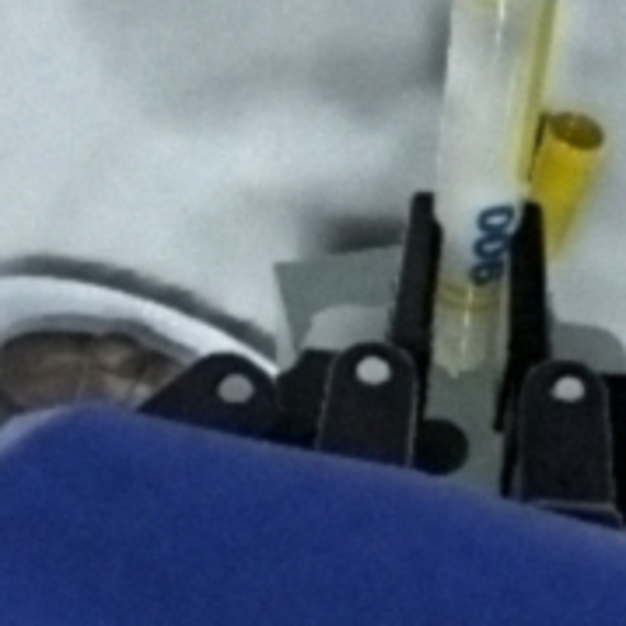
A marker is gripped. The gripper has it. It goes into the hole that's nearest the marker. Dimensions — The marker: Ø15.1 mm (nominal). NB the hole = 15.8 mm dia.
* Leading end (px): [454, 373]
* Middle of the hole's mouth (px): [436, 446]
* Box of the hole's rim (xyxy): [403, 418, 469, 475]
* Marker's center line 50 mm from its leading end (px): [482, 179]
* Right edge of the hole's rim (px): [468, 455]
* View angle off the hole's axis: 29 degrees
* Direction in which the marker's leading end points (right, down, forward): [-0.08, 0.81, 0.59]
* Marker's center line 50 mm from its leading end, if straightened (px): [502, 206]
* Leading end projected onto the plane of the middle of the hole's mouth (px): [434, 443]
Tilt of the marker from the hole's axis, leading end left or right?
Right
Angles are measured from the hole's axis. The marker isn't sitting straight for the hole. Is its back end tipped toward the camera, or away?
Away
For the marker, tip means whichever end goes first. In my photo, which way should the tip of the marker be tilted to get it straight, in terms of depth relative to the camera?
Away from the camera
